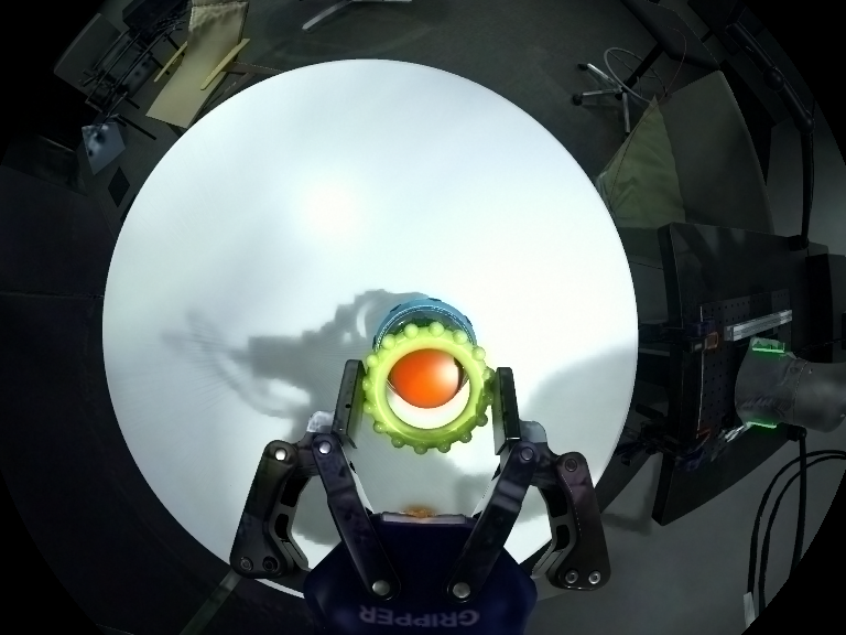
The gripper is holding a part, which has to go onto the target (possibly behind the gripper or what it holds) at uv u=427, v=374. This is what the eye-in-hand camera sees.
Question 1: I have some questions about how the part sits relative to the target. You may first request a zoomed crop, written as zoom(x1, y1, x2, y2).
zoom(310, 260, 510, 460)
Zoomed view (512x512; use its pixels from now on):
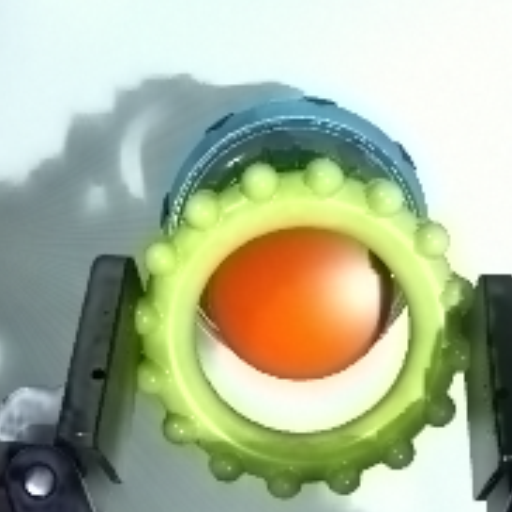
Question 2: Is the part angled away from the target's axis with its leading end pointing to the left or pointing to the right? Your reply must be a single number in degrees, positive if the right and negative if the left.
0
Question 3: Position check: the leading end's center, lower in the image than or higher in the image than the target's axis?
lower
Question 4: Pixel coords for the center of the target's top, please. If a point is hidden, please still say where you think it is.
[301, 293]
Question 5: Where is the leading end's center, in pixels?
[301, 324]
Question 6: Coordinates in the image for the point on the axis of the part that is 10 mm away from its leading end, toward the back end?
[302, 337]
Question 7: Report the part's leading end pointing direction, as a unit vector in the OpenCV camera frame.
[0.00, -0.03, 1.00]
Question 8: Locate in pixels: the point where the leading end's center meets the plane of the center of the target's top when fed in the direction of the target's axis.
[301, 316]
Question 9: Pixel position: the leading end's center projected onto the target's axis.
[301, 301]
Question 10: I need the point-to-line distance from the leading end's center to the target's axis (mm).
4.8
